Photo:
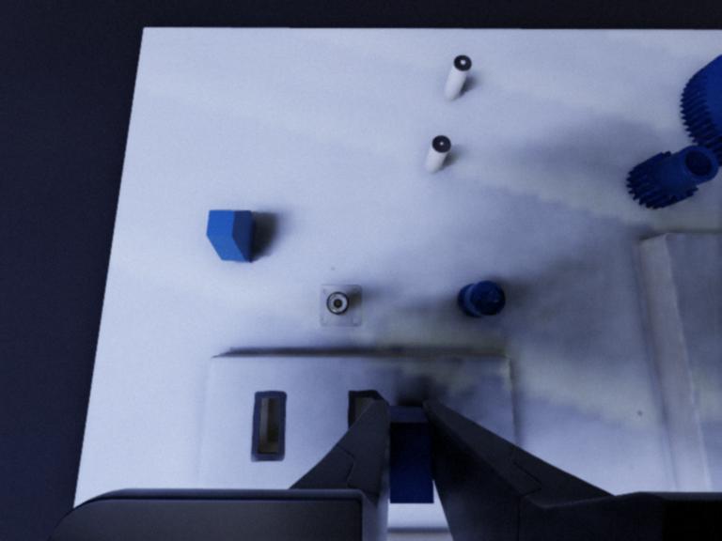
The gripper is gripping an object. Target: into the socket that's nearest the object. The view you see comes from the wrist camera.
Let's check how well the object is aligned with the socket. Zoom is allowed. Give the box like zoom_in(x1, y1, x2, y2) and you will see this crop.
zoom_in(310, 370, 450, 510)
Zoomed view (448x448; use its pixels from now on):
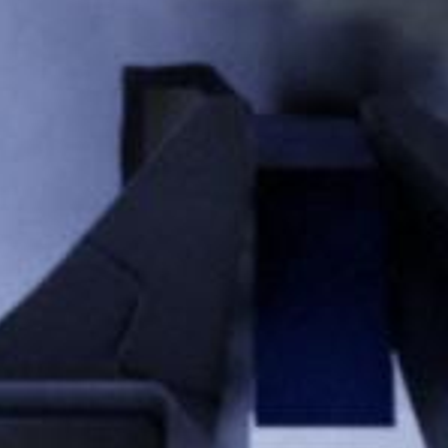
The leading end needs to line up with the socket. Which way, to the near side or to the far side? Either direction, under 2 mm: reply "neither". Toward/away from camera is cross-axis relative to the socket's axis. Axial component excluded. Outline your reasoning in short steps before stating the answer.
Leading end at (285, 191), socket at (186, 171)
Gap along the axis ≈ 2.5 mm
Pushed straight in, it lands at (283, 184)
Its miss has a component of 37.1 px to the far side
Scale that way ≈ 9.17 px/mm
Offset = 37.1 / 9.17 = 4.0 mm
Final answer: near side
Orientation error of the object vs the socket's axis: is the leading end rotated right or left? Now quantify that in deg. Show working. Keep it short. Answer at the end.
Leading end at (285, 191)
20 mm back along its center line: (311, 265)
If it were straight, that would be at (312, 262)
The difference has a component of 2.1 px left
At about 10.59 px/mm, that's 2.1 / 10.59 = 0.2 mm
Its tail end leans asin(0.2 / 20) = 1° that way, so its leading end points right
Final answer: 1° right
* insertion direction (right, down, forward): [0.00, 0.18, 0.98]
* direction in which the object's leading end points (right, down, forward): [0.00, 0.16, 0.99]
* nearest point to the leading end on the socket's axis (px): (187, 178)
